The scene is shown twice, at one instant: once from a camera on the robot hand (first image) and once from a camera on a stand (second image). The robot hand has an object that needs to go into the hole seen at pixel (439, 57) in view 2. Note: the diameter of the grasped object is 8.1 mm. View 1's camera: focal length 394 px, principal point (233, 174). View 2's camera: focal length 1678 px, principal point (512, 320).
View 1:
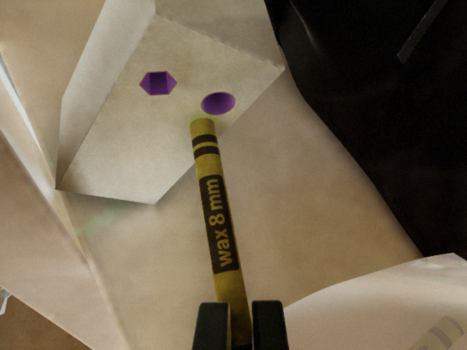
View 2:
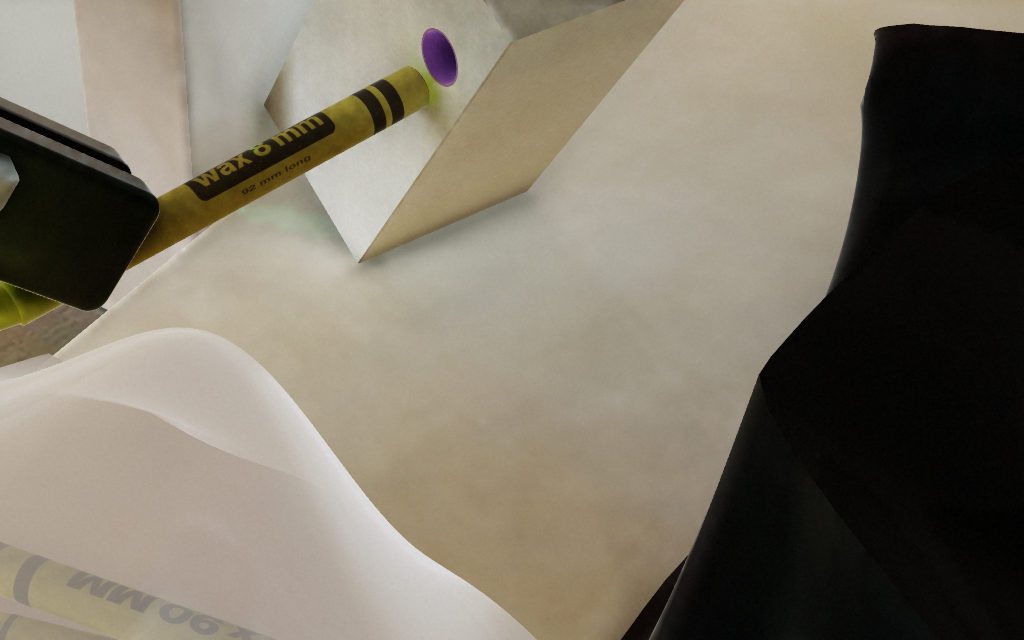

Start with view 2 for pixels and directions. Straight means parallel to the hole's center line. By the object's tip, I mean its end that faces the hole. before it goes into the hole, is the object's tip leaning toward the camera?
yes

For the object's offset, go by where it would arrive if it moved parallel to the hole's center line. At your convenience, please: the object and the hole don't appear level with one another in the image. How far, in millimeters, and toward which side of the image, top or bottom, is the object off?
Toward the bottom, 3 mm

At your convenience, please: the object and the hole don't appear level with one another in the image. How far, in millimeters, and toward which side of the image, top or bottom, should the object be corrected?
Toward the top, 3 mm

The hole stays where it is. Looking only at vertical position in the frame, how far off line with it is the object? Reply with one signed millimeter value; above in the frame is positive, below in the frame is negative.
-3 mm

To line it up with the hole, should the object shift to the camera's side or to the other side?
the camera's side

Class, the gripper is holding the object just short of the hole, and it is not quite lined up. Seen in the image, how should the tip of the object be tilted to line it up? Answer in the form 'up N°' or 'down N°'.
down 6.9°

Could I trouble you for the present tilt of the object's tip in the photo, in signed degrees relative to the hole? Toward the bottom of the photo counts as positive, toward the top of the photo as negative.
-6.9°
